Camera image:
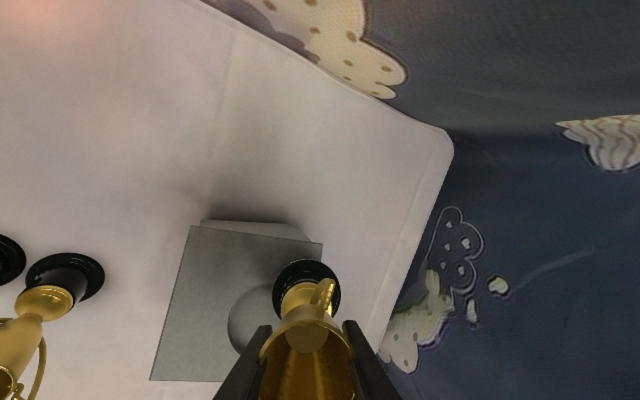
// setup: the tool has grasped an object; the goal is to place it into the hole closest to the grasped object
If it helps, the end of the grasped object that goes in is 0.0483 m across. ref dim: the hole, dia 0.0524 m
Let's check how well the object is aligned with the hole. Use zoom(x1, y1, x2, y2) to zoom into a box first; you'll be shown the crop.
zoom(170, 140, 430, 400)
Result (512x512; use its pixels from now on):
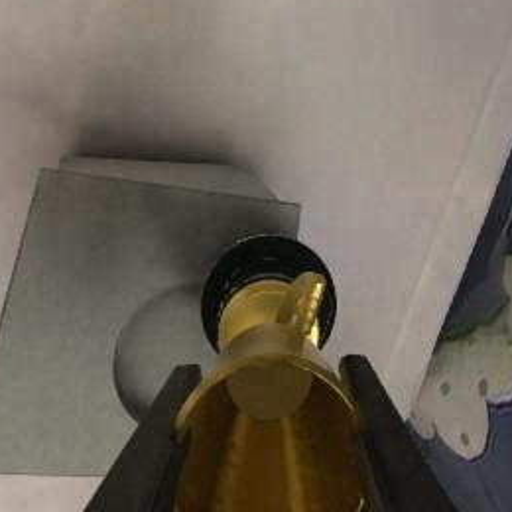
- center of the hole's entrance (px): (187, 356)
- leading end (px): (269, 303)
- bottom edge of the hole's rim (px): (182, 436)
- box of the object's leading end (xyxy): [200, 234, 336, 376]
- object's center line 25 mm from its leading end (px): (269, 325)
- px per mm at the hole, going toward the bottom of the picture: 2.9
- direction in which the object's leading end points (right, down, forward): [-0.06, 0.14, 0.99]
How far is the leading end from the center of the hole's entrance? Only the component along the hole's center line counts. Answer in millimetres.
Can't tell exactly when looking along the axis: about 13 to 34 mm. A side view would help.
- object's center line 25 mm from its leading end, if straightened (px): (283, 315)
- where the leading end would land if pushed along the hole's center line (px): (259, 296)
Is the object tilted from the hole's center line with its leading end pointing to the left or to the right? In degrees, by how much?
10° right
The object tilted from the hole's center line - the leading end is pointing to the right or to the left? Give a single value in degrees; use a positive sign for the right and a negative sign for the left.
10
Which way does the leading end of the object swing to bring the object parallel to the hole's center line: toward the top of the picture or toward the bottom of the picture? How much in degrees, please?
6° down
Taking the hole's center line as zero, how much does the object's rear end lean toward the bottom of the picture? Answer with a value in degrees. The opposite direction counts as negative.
6
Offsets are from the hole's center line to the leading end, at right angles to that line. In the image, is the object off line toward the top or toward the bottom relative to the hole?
Toward the top
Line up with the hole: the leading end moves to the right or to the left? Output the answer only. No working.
left
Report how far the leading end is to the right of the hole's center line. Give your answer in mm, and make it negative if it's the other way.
27
